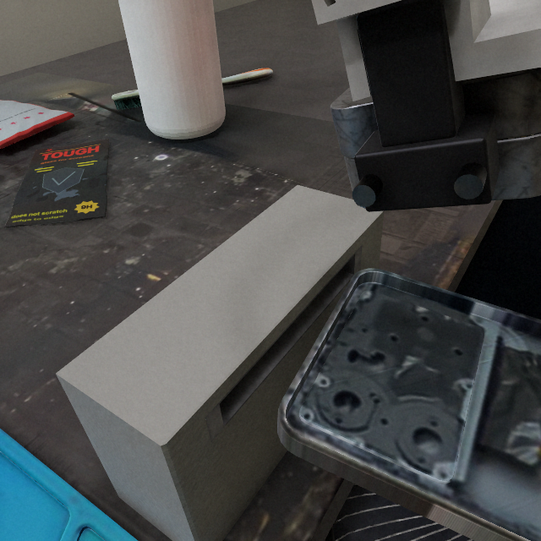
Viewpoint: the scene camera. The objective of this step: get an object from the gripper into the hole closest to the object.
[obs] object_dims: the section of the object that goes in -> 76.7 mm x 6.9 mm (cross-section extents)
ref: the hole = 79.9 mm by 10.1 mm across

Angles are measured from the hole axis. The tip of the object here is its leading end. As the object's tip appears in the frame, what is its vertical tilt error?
Tip tilted down

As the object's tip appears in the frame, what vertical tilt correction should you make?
Tip tilted up

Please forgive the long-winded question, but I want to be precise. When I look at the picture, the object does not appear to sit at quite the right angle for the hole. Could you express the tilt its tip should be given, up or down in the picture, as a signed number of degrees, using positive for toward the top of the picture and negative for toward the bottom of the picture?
+2.5°

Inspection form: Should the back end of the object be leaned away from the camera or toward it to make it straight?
The back end should be leaned 9.3° toward the camera.

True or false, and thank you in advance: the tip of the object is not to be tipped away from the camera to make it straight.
False
